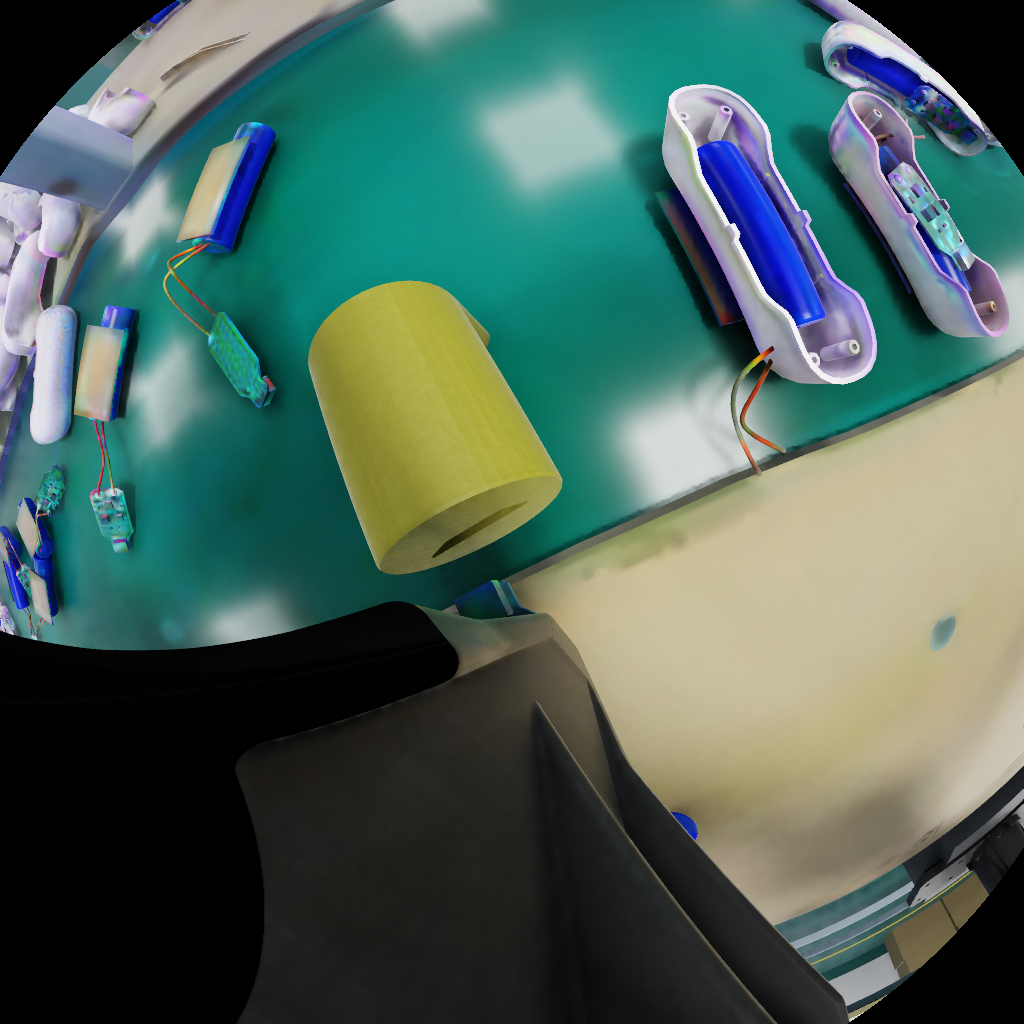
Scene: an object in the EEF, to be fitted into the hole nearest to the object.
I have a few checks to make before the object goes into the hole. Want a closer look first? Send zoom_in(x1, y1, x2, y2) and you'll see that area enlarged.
zoom_in(350, 460, 600, 710)
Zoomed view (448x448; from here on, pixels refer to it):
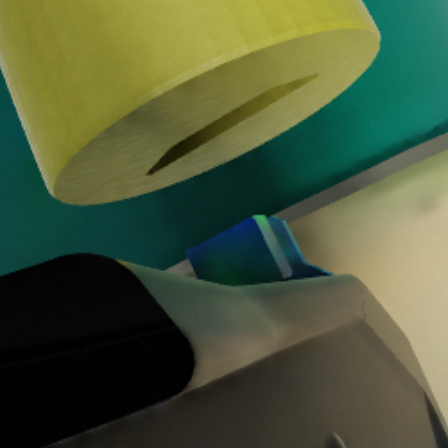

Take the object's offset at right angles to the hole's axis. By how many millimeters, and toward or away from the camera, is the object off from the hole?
7 mm away from the camera.

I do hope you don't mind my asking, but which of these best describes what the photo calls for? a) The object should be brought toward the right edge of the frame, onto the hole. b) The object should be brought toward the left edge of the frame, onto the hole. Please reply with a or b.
a

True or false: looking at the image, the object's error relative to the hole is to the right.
False

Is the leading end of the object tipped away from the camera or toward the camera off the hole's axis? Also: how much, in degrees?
1.2° toward
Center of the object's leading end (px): (226, 232)
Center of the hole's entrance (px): (220, 125)
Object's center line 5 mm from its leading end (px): (246, 273)
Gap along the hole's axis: 9 mm
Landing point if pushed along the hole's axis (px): (189, 156)
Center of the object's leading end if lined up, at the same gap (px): (260, 207)
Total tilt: 1.2°
